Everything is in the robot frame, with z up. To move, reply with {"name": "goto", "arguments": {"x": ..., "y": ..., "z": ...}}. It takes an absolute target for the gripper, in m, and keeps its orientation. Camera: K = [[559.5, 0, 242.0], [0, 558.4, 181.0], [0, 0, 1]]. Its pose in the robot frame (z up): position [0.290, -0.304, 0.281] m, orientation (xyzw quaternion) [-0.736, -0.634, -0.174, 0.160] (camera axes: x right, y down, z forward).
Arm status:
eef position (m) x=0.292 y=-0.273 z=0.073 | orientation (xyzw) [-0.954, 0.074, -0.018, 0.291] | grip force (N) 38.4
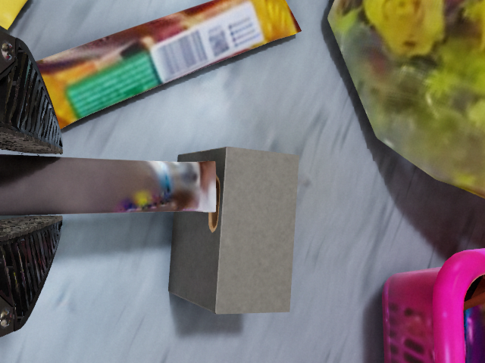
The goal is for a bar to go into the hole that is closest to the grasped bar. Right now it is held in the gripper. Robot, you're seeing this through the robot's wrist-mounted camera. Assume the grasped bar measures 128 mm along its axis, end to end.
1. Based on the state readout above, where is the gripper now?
x=0.292 y=-0.273 z=0.073
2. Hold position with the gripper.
{"name": "goto", "arguments": {"x": 0.292, "y": -0.273, "z": 0.073}}
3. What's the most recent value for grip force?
38.4 N
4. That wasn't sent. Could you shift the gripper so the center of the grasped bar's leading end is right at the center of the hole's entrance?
{"name": "goto", "arguments": {"x": 0.300, "y": -0.272, "z": 0.066}}
